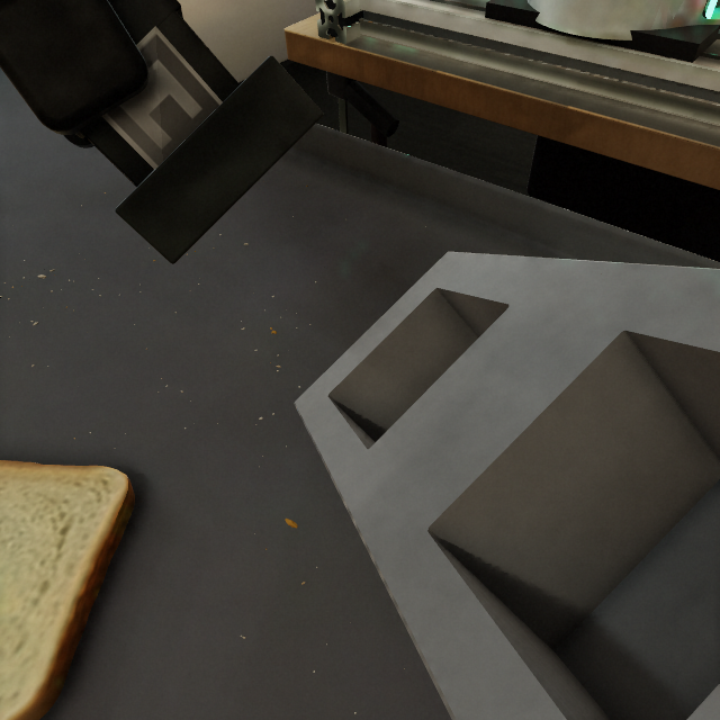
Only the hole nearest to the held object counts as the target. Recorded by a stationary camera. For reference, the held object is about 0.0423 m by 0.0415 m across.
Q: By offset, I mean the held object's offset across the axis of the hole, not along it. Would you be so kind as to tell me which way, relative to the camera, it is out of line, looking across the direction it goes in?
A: Away from the camera

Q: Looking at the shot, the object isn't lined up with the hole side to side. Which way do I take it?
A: Right

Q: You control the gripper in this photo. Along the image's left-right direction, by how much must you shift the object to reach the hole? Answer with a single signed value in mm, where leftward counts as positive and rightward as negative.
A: -2.5 mm

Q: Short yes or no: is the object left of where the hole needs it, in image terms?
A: Yes
